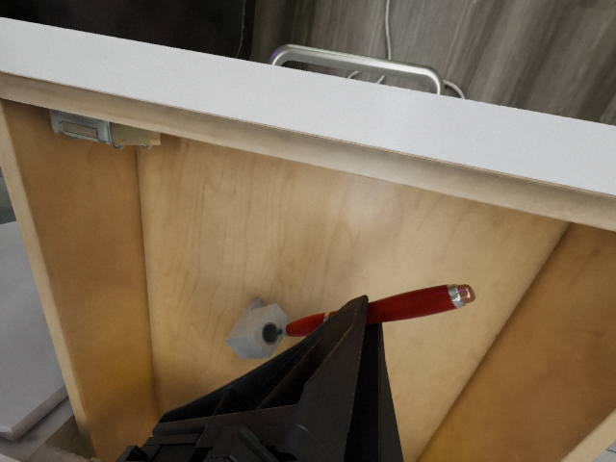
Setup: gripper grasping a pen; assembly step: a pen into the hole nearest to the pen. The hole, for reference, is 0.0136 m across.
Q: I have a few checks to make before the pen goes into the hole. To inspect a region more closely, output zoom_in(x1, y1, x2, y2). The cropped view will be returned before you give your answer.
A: zoom_in(250, 290, 350, 390)
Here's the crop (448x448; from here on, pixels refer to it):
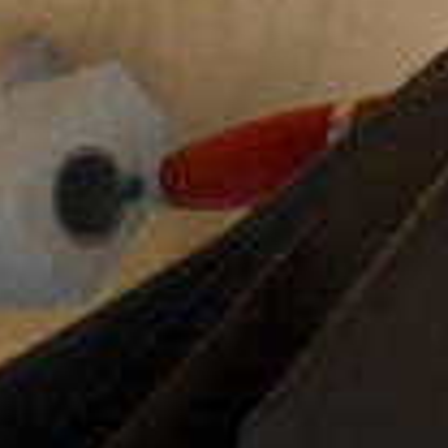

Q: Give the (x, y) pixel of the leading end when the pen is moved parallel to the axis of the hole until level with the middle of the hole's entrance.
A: (110,192)

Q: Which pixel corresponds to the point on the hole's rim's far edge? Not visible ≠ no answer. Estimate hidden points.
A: (120,190)

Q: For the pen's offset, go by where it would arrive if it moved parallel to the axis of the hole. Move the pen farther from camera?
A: No

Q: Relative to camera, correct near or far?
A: Near

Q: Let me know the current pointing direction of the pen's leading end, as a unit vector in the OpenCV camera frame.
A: [-0.71, 0.38, 0.59]

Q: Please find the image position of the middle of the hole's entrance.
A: (89,195)

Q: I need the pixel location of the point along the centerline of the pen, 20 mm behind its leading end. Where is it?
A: (201,174)

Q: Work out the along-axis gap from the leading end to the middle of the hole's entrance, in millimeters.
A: 3.9 mm

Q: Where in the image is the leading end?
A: (124,190)

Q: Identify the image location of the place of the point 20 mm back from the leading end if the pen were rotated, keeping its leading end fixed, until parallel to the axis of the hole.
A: (201,178)

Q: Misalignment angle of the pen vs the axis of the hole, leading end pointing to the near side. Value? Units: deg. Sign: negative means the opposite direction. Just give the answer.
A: 0
